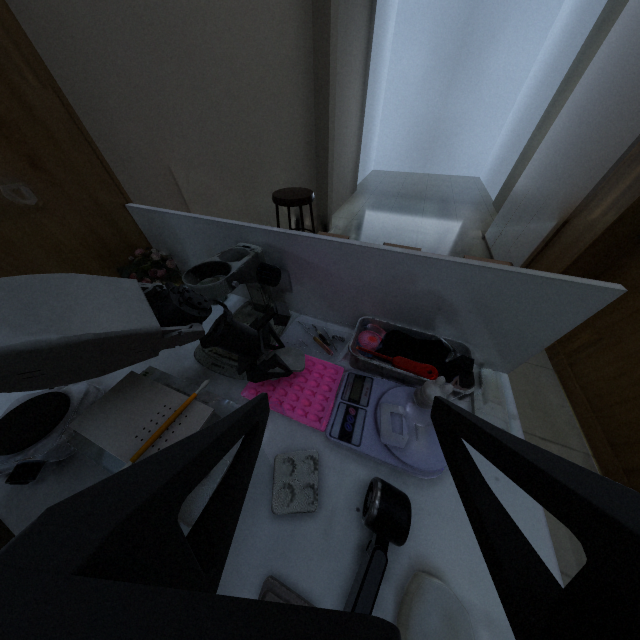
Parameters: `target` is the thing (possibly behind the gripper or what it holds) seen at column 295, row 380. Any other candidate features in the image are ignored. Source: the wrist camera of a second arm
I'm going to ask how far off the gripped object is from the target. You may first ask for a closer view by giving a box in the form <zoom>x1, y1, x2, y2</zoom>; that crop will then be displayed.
<zoom>210, 280, 420, 490</zoom>
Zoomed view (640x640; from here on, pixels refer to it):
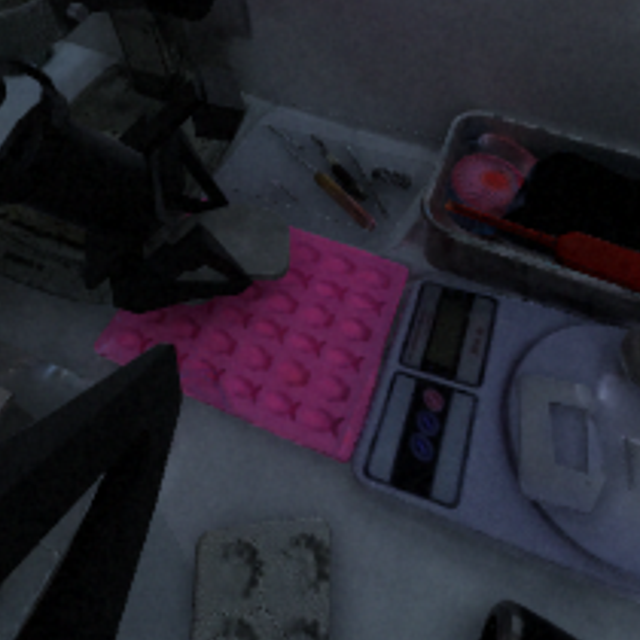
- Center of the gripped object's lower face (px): (228, 254)
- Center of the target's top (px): (260, 307)
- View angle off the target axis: 26°
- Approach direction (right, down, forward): [0.01, 0.68, 0.74]
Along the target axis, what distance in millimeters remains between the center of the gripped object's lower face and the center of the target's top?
Hard to tell from this far: about 0 to 47 mm. A closer look would help.
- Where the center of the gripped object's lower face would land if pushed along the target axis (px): (233, 272)
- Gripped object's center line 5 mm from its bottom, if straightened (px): (227, 250)
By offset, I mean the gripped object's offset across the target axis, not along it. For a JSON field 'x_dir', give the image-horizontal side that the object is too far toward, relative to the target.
left
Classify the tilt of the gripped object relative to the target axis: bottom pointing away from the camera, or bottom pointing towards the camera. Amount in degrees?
Towards, 9°
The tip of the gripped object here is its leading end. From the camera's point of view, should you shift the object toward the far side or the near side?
The near side
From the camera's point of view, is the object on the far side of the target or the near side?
The far side
